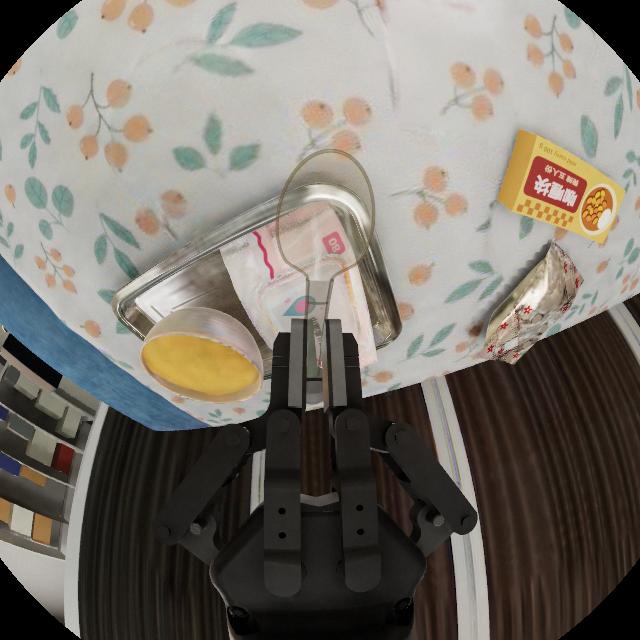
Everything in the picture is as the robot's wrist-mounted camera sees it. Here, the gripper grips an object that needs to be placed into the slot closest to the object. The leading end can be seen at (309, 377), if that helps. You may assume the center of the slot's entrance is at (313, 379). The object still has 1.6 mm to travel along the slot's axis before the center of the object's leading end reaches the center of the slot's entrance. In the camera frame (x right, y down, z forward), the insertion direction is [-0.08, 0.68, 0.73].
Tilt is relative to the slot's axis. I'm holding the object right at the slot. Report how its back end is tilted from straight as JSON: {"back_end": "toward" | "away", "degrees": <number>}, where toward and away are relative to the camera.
{"back_end": "toward", "degrees": 7}

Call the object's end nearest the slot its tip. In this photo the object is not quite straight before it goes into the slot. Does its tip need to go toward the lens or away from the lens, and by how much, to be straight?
Toward the lens, 7°

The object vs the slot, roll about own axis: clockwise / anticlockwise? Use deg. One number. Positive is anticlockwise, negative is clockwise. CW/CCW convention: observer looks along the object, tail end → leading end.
-1
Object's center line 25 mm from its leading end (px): (311, 358)
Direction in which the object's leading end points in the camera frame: [-0.07, 0.58, 0.81]
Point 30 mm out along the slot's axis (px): (316, 350)
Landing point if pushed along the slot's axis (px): (309, 378)
